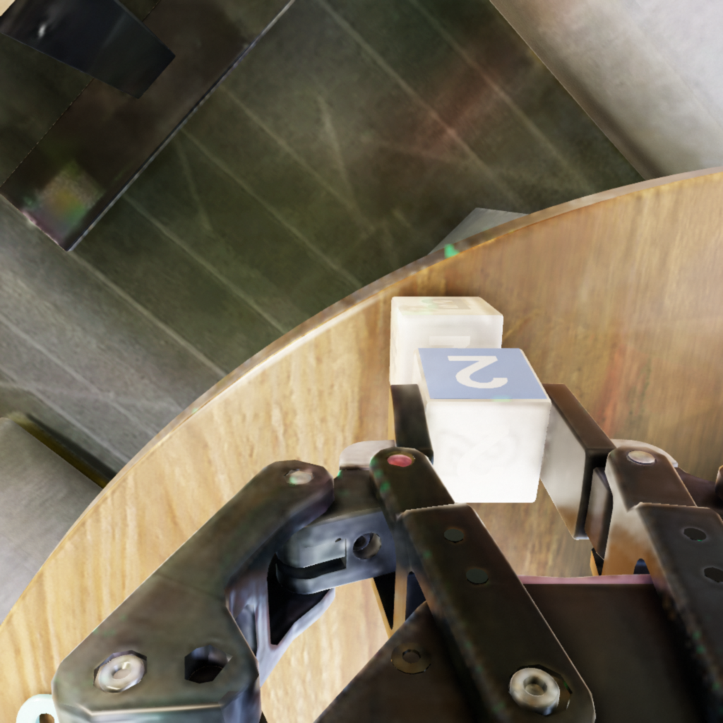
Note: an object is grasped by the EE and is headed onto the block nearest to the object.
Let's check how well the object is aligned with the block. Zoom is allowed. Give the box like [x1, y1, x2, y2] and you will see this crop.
[340, 240, 560, 460]
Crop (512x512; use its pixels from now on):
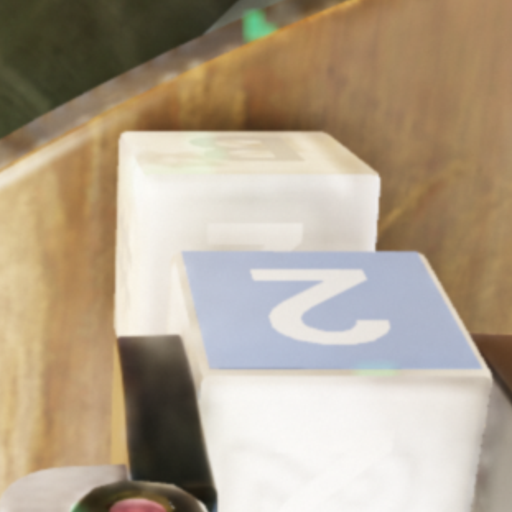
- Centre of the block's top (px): (256, 289)
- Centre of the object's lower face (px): (286, 359)
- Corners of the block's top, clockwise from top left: (140, 171), (383, 172), (366, 401), (134, 402)
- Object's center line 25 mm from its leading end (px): (325, 475)
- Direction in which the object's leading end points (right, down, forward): [-0.03, -0.44, 0.90]
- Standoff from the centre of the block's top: 8.7 mm
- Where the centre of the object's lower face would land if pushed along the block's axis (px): (273, 337)

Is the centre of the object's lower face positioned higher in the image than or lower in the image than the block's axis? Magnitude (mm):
Lower, 6.3 mm

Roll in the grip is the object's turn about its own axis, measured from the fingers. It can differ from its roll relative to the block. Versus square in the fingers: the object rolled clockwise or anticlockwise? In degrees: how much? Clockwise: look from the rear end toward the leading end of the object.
Clockwise, 0.5°

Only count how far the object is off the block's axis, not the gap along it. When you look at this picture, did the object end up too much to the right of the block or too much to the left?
right

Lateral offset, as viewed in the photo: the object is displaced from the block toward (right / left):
Right

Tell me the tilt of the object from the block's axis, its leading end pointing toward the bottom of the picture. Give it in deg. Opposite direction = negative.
-10.8

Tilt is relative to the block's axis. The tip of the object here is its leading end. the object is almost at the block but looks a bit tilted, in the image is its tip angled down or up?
its tip is angled up.
